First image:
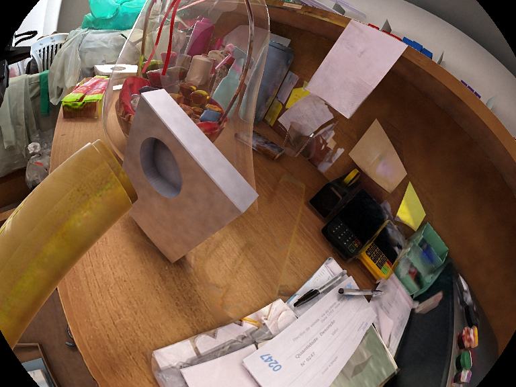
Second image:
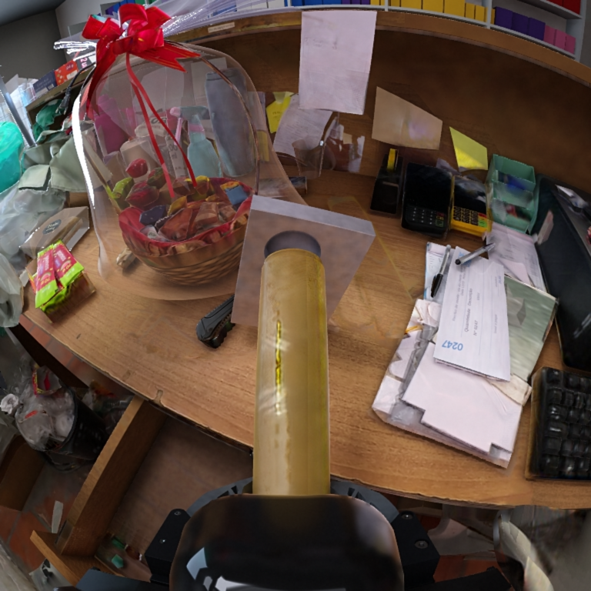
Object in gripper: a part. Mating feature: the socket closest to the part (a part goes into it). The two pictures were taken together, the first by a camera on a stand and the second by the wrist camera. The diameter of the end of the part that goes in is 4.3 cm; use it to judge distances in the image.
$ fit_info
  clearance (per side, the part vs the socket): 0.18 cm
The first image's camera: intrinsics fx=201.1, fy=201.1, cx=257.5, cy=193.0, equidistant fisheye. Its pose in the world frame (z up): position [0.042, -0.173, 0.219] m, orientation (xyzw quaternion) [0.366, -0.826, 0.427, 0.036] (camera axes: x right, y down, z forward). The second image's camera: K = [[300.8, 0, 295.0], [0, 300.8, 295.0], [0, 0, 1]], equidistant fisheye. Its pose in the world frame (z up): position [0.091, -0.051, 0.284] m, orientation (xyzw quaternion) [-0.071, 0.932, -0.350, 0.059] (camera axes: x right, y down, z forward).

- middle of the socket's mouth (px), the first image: [158, 169]
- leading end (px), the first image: [116, 170]
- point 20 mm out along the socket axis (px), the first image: [136, 181]
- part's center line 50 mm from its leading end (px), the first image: [50, 231]
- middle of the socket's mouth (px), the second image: [292, 253]
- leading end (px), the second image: [293, 265]
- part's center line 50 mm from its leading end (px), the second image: [292, 334]
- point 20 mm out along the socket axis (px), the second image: [292, 270]
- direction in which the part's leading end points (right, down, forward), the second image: [0.01, -0.90, 0.44]
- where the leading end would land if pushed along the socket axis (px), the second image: [293, 234]
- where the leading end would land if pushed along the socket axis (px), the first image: [162, 148]
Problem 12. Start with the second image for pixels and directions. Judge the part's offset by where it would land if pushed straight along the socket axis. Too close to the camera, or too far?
Too close.
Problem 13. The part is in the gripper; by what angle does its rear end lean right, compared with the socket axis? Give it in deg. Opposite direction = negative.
-1
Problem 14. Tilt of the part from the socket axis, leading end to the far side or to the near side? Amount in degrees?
near side, 15°
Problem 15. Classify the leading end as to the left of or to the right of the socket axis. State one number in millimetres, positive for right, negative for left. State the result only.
+1
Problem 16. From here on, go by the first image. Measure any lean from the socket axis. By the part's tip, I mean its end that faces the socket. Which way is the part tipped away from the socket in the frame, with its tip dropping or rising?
rising
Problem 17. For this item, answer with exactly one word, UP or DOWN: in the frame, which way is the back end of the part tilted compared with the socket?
DOWN
